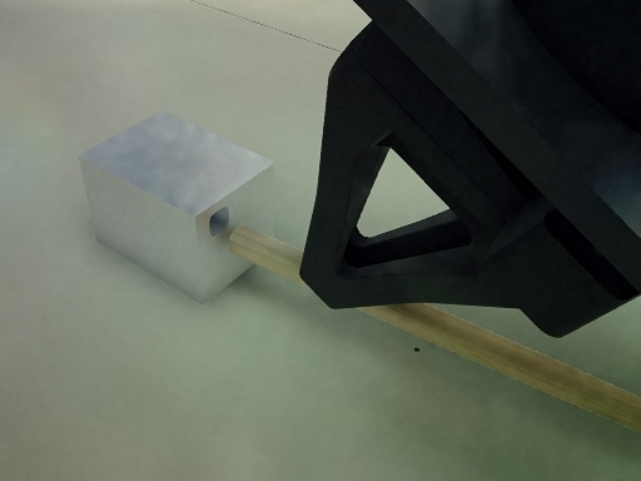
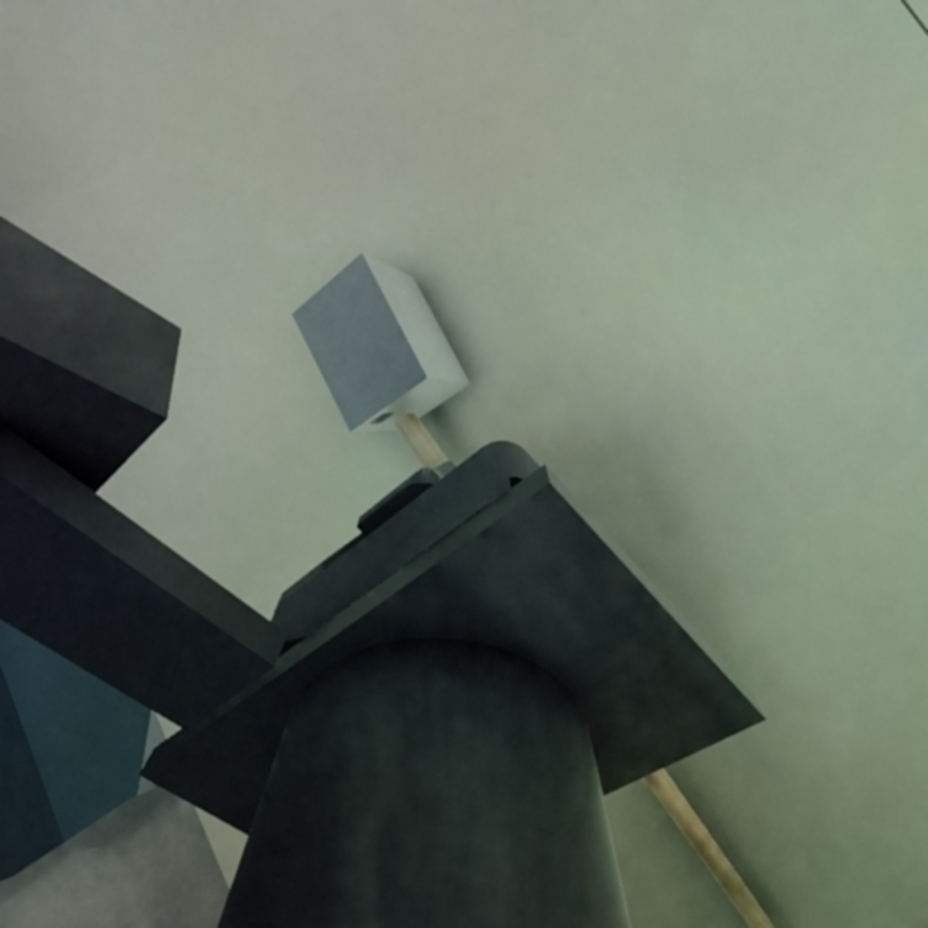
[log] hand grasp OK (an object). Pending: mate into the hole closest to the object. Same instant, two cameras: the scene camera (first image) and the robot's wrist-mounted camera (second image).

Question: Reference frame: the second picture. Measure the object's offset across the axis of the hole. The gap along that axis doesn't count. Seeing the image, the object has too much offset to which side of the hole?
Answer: The right
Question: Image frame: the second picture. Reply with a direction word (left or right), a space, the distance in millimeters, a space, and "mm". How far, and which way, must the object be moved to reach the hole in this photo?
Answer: left 7 mm
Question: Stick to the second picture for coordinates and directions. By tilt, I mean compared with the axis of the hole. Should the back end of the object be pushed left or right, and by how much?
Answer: Left, 8°
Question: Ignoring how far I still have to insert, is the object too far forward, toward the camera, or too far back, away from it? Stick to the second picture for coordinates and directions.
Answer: It's too far back.
